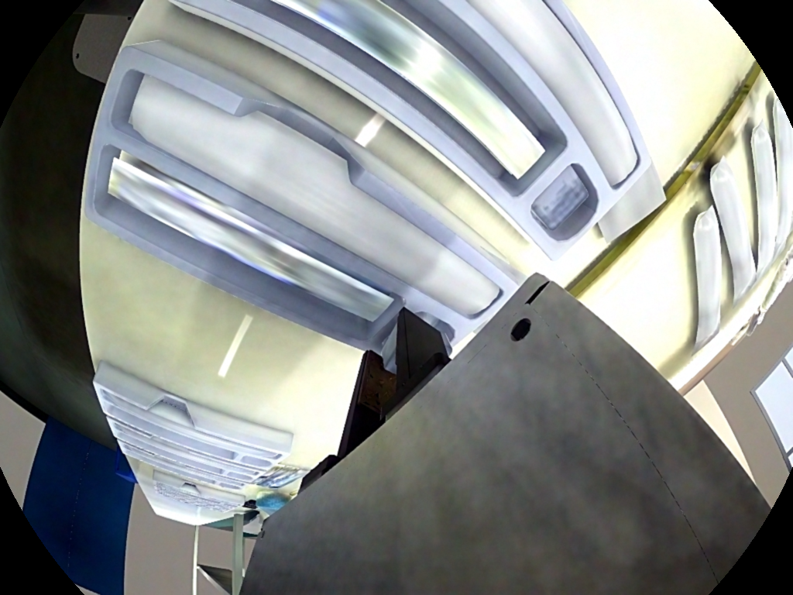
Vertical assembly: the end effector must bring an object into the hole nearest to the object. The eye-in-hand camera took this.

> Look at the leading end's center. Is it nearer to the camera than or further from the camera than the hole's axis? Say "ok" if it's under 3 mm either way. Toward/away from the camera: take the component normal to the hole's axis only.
nearer

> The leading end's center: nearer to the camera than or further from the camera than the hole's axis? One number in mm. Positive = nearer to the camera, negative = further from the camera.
+4

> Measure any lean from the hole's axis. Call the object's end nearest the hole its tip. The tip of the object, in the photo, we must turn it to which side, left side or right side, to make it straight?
right

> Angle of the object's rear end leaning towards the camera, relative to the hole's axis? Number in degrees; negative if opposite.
+11

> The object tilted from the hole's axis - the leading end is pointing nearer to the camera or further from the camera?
further

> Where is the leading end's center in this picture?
[413, 342]

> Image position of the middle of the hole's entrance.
[419, 339]

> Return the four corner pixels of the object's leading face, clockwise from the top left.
[399, 316], [446, 331], [425, 364], [379, 352]

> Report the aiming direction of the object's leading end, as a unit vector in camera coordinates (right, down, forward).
[-0.14, -0.49, 0.86]

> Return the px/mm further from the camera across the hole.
1.0

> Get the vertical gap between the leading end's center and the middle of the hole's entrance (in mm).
5 mm

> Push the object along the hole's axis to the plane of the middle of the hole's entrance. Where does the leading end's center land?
[411, 336]

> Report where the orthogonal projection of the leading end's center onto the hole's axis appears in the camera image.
[420, 344]
